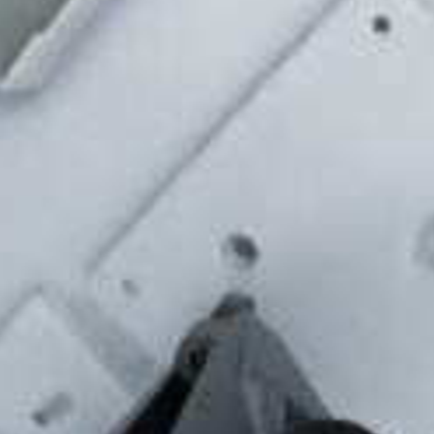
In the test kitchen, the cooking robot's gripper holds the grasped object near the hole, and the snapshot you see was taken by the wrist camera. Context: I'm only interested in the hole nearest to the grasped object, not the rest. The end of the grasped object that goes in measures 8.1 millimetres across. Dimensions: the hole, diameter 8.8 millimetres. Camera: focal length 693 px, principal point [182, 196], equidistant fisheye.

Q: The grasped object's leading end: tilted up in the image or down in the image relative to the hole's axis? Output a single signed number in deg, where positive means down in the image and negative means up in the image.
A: -2
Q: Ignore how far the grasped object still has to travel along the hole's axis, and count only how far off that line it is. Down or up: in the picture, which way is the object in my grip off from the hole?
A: down
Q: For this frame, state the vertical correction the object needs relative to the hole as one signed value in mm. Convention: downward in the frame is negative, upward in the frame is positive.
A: +9 mm
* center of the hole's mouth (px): [238, 253]
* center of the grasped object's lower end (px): [237, 305]
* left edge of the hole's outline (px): [220, 251]
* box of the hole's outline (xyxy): [220, 235, 256, 270]
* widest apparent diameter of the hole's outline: 37 px
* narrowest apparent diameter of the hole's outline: 34 px
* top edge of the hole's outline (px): [239, 235]
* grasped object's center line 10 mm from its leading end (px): [227, 324]
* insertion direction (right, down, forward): [0.35, -0.23, 0.91]
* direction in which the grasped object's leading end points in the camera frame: [0.29, -0.26, 0.92]
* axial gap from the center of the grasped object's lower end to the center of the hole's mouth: 9 mm
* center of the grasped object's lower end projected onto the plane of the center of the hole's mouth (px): [248, 291]
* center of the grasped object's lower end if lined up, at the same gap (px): [227, 265]
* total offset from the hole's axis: 10 mm
